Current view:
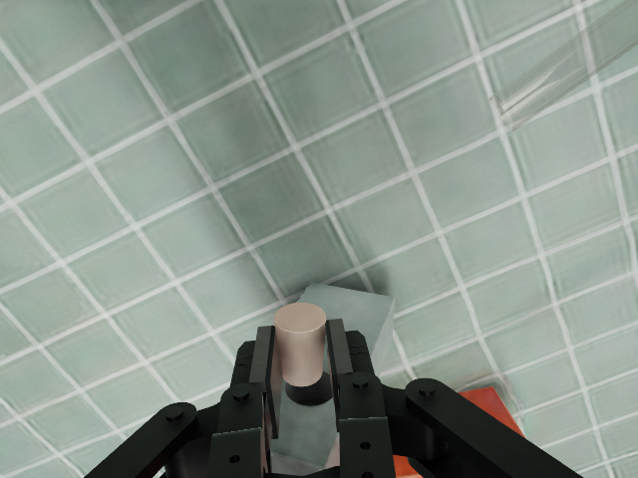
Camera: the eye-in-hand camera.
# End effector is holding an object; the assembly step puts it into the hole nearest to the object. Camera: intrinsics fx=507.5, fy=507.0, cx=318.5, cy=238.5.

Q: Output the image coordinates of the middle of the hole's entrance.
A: (310, 386)

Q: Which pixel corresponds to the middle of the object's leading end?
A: (302, 372)

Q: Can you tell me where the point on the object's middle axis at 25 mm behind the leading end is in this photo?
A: (300, 320)

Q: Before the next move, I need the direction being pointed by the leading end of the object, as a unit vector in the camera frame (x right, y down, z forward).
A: [0.01, 0.89, 0.46]

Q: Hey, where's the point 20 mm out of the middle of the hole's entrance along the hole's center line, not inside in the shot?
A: (310, 348)

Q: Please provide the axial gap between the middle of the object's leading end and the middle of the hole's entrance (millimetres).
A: 13.9 mm

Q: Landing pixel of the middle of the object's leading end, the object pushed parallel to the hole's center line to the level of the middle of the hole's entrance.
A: (302, 399)

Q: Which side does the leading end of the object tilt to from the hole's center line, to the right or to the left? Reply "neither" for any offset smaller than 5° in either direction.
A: neither

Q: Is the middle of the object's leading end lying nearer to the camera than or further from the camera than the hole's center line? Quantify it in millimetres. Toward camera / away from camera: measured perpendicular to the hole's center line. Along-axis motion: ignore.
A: Nearer, 7.1 mm

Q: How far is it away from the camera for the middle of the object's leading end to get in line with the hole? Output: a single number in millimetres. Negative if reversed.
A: 7.1
